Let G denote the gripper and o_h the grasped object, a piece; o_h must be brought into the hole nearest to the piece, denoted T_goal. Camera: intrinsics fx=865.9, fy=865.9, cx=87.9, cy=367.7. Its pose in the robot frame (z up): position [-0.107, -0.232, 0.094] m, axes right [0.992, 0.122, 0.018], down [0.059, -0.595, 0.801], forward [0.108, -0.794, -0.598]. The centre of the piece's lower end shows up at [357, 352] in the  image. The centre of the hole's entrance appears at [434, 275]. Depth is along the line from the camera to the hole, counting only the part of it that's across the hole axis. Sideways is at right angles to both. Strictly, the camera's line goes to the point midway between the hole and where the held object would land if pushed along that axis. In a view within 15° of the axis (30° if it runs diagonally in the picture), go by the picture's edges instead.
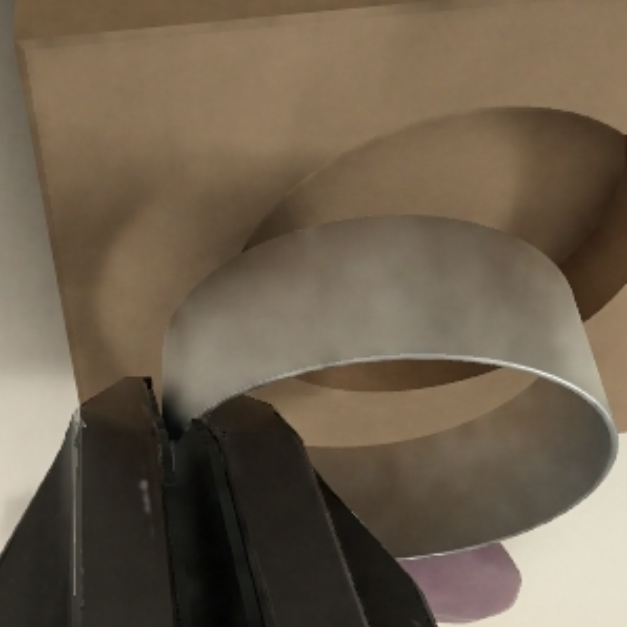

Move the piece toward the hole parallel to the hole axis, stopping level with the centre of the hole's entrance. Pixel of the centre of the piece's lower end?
[343, 297]

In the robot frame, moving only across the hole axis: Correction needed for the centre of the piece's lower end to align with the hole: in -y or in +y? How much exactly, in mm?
+y, 5.1 mm

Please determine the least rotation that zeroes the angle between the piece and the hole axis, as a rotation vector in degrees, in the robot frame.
[-3, 4, 0]

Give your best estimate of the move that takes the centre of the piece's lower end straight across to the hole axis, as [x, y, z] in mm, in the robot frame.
[9.8, 5.1, 0.0]

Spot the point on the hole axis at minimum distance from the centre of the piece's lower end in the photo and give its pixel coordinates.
[453, 331]

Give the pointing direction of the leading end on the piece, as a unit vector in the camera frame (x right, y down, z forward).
[0.07, -0.82, 0.57]

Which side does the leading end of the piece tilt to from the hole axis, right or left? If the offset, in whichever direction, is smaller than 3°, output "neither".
right

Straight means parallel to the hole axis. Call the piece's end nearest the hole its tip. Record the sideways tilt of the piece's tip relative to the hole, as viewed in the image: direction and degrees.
Right, 5.2°

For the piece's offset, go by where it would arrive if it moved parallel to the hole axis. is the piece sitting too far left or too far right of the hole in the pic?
too far left

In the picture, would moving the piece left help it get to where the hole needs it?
No

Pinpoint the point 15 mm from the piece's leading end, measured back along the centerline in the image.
[372, 461]
